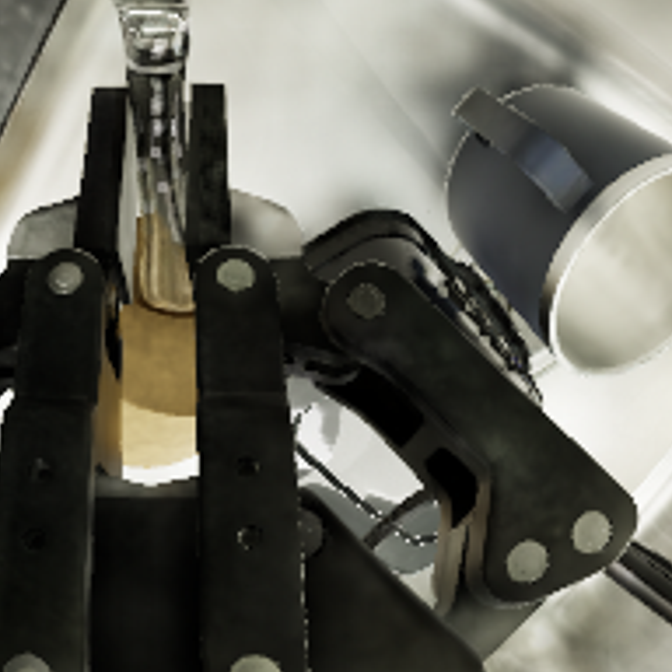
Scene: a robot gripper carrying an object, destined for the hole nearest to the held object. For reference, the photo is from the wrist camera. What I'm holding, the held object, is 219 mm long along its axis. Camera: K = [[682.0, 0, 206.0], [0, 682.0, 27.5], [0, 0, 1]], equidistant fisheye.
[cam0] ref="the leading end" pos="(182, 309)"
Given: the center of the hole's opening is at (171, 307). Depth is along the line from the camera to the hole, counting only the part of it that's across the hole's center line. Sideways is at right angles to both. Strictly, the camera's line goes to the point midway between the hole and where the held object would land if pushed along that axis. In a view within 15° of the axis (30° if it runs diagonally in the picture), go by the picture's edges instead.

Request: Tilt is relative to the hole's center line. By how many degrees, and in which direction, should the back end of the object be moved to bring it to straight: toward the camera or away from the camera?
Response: 16°, away from the camera

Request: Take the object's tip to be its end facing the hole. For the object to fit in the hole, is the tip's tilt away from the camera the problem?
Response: Yes

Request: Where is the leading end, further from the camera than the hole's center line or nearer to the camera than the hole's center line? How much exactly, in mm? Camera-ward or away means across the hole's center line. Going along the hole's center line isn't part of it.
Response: 0.1 mm nearer

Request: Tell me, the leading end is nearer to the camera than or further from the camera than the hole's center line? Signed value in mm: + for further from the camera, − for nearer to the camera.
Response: -0.1

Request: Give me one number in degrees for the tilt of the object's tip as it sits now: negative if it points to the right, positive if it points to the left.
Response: -14°

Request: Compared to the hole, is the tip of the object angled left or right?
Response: Right.

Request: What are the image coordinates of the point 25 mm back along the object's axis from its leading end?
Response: (177, 273)

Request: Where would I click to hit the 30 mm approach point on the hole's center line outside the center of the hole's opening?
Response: (199, 251)

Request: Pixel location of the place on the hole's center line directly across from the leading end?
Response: (172, 304)
